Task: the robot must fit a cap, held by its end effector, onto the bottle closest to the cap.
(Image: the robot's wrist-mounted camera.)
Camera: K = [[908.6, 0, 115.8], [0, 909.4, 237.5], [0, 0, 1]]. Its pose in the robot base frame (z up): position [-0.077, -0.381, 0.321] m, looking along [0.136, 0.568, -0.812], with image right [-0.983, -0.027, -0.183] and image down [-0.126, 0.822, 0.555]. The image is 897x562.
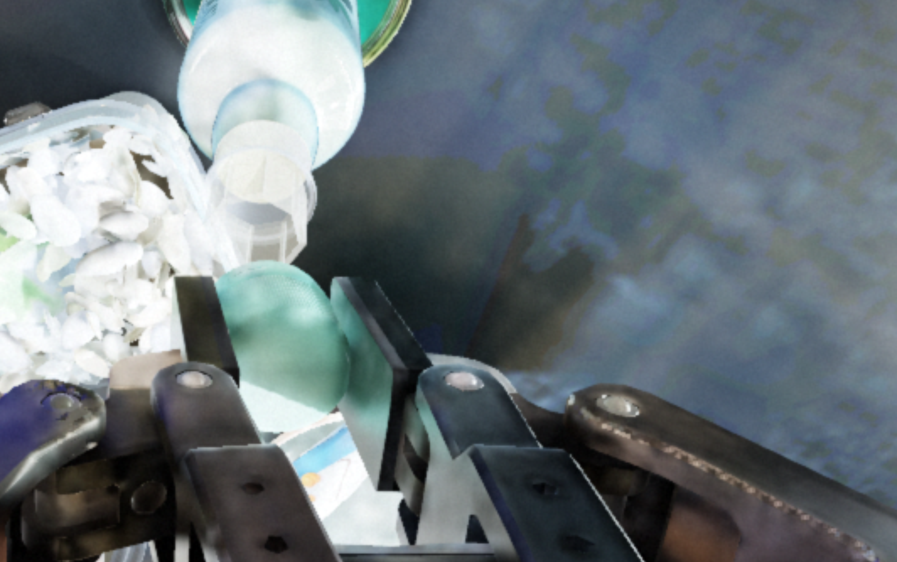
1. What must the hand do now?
Tilt the cap's rear end 11 degrees left and 13 degrees away from the camera, pivoting on its leading end. Shift the cap 3.2 mm left and 9.3 mm towards the camera. Then push it straight on.
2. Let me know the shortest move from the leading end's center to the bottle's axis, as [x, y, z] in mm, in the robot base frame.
[3.5, -9.2, 0.0]
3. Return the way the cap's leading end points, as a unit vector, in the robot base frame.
[0.19, 0.23, -0.96]
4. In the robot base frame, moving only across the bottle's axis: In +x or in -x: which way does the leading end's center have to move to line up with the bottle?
+x
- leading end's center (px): [262, 319]
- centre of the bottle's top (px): [254, 235]
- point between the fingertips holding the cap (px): [266, 324]
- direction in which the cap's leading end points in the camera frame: [-0.01, -0.37, 0.93]
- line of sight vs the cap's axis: 28 degrees
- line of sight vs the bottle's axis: 34 degrees
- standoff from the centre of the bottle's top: 14.8 mm
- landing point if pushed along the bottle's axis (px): [266, 274]
